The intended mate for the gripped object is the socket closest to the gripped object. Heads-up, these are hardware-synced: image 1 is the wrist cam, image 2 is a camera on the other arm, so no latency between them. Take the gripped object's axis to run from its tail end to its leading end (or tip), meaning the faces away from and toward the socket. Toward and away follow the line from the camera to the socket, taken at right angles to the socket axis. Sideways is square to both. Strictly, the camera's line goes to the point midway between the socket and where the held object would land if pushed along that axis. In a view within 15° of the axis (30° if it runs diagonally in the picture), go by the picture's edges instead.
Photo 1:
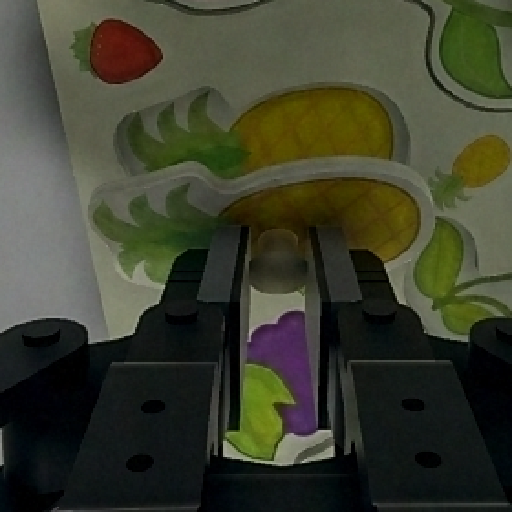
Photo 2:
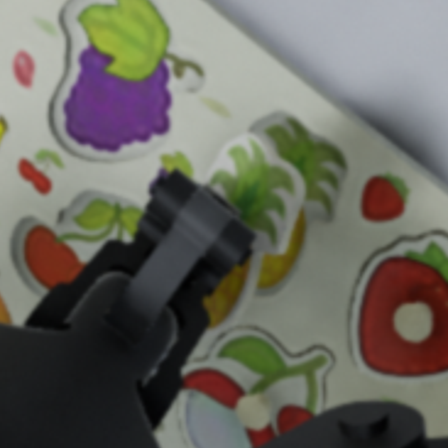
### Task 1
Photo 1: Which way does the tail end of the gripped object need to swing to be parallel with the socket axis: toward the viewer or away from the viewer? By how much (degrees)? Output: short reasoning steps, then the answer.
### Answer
Leading end at (266,217)
10 mm back along its center line: (266,259)
If it were straight, that would be at (267,244)
The difference has a component of 17.5 px away from the viewer
At about 4.47 px/mm, that's 17.5 / 4.47 = 3.9 mm
Its tail end leans asin(3.9 / 10) = 23° that way, so its leading end points toward the viewer
So: 23 deg toward
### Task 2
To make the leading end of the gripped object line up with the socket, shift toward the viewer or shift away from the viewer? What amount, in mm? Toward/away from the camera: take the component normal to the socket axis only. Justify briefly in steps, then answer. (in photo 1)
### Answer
Photo 1: leading end at (266,217), socket at (266,163)
Photo 2: leading end at (233,240), socket at (267,209)
Let g be the gap along the axis, d the offset away from photo 1's camera, and s the offset to the right in photo 1
s ≈ -0.3 mm
In photo 1 it looks 11.1 mm out along the axis: 0.44 g + 0.9 d = 11.1
In photo 2 it looks 1.8 mm across the axis (down is positive): -0.96 d + 0.28 s = 1.8
Solving: g = 29.2 mm, d = -2.0 mm
So: 2.0 mm away
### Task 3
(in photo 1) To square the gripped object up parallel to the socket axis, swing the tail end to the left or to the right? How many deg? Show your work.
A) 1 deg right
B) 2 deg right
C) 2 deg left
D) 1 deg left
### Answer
Leading end at (266,217)
10 mm back along its center line: (266,259)
If it were straight, that would be at (267,244)
The difference has a component of 1.6 px to the left
At about 5.2 px/mm, that's 1.6 / 5.2 = 0.3 mm
Its tail end leans asin(0.3 / 10) = 2° that way, so its leading end points to the right
So: B
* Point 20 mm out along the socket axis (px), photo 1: (267,204)
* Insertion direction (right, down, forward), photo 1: [-0.07, -0.36, 0.93]
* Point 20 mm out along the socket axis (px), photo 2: (241,227)
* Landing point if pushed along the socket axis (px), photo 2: (272,212)
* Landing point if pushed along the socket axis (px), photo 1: (265,155)
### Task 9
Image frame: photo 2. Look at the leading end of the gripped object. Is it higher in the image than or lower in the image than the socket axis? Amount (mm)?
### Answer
1.8 mm lower
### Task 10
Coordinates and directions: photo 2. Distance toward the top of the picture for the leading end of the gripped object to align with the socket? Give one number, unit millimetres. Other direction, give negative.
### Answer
1.8
